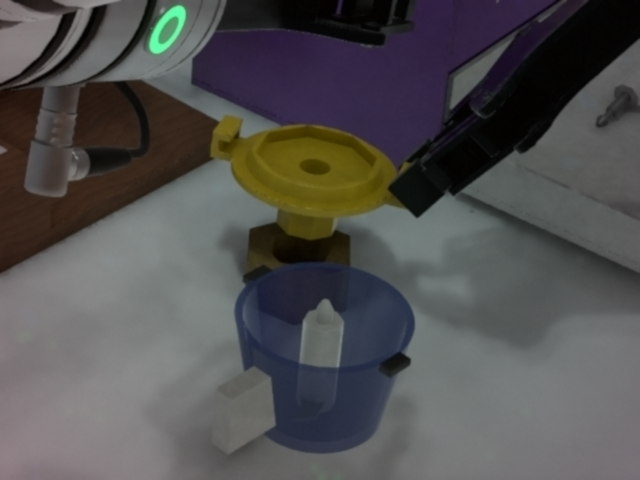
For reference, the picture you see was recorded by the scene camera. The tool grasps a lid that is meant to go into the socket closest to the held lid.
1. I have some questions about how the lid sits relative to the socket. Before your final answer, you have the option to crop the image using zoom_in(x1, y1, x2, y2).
zoom_in(230, 90, 440, 300)
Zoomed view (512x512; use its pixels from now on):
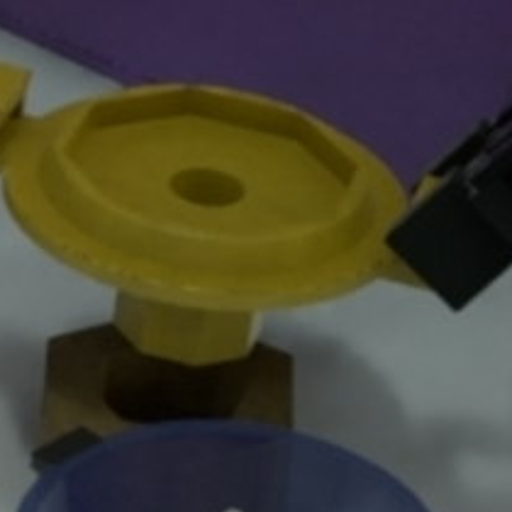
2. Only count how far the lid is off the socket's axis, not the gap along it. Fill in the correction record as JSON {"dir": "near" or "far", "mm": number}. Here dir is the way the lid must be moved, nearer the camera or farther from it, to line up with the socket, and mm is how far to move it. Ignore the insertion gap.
{"dir": "near", "mm": 14}
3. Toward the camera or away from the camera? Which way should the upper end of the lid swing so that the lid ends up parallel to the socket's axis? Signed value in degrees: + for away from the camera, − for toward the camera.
-4
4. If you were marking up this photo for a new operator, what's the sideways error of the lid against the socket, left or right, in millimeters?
Right, 2 mm
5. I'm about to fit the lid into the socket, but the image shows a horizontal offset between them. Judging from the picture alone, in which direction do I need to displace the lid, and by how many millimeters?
Left, 2 mm.
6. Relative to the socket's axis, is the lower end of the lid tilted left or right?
left
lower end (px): (186, 326)
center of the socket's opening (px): (169, 385)
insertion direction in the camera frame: [-0.08, 0.82, 0.57]
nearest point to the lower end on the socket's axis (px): (170, 371)
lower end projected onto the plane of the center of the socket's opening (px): (185, 340)
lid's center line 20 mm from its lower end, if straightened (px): (195, 229)
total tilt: 5°
